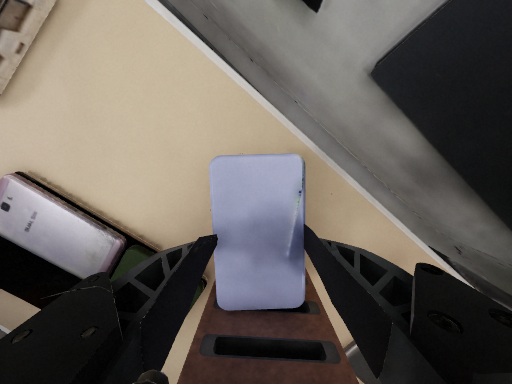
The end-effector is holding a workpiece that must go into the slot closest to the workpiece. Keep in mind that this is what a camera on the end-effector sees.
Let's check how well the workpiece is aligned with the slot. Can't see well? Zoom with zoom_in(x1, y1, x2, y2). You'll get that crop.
zoom_in(60, 60, 350, 350)
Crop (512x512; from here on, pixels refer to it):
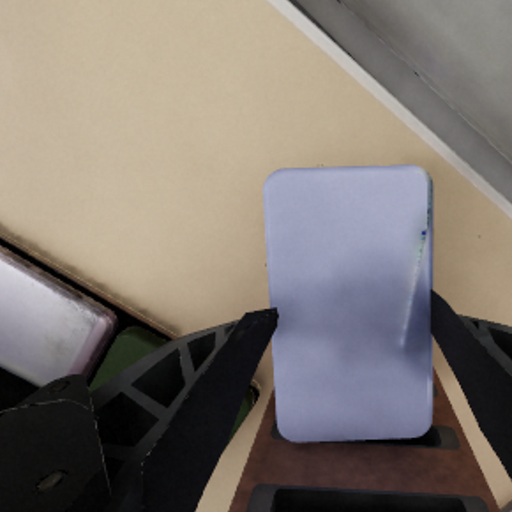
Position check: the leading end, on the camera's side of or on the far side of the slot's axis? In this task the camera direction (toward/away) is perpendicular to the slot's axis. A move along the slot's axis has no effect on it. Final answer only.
camera's side
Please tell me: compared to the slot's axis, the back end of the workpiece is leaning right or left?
left
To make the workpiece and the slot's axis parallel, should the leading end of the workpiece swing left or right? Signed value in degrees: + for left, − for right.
+5
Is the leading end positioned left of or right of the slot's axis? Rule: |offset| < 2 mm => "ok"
left
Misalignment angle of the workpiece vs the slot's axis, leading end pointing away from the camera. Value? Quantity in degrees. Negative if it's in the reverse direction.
-2
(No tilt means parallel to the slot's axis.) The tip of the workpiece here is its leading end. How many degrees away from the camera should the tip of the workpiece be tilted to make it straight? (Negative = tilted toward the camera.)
2°
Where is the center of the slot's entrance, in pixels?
(364, 432)
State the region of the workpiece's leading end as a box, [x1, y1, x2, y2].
[288, 425, 422, 445]
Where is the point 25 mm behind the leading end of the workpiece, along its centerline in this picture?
(353, 381)
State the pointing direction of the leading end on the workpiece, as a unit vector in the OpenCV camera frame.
[0.03, 0.99, 0.11]
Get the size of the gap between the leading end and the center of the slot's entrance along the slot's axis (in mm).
2.3
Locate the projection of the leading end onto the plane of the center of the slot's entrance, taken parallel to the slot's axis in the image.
(354, 439)
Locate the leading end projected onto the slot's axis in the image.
(365, 428)
